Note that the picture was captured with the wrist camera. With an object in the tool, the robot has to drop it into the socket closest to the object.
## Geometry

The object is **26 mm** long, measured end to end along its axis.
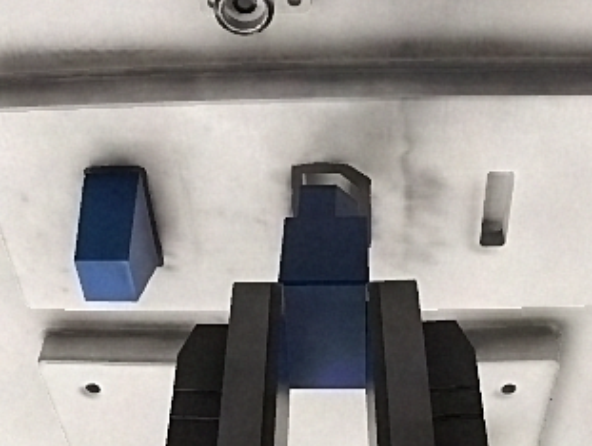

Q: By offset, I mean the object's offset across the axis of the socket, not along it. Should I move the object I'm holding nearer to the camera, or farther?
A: I should move it farther.

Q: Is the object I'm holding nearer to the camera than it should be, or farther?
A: It's nearer than it should be.

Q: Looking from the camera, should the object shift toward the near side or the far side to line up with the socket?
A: Far side

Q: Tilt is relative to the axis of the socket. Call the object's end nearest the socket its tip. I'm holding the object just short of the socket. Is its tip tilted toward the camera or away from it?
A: Away from the camera.
